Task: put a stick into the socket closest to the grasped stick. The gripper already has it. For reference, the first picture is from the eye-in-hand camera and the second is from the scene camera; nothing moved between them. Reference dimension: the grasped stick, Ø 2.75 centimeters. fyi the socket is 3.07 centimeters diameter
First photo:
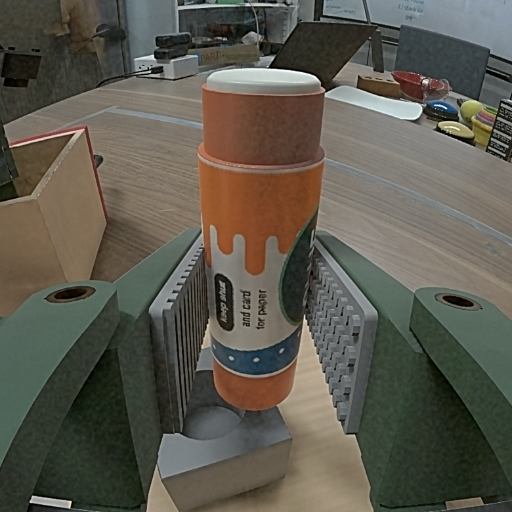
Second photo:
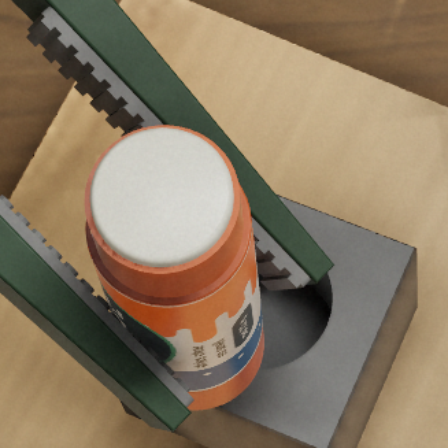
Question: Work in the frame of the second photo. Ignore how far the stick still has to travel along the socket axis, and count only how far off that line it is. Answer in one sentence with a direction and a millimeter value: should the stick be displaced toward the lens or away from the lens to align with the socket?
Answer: It should be displaced 11 mm away from the lens.
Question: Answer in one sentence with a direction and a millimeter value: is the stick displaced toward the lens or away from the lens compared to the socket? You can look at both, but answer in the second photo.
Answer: It is displaced 11 mm toward the lens.
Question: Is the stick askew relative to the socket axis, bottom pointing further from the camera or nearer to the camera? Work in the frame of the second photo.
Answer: Further
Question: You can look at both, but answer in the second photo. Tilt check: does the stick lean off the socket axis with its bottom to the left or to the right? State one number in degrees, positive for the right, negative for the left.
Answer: -1
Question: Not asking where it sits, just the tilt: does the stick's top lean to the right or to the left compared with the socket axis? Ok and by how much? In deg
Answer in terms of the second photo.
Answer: Right, 1°
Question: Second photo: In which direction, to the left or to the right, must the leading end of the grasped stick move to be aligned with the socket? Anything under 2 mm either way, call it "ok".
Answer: Right
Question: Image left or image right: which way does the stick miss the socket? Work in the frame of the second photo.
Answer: Image left
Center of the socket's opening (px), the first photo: (204, 403)
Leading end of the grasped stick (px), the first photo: (254, 378)
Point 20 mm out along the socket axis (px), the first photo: (199, 371)
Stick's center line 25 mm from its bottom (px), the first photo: (255, 324)
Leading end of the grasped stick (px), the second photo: (196, 343)
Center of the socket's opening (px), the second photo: (258, 298)
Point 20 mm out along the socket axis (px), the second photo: (251, 266)
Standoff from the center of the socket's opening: 14 mm
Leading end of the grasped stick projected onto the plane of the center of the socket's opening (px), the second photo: (202, 364)
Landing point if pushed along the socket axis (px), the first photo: (253, 400)
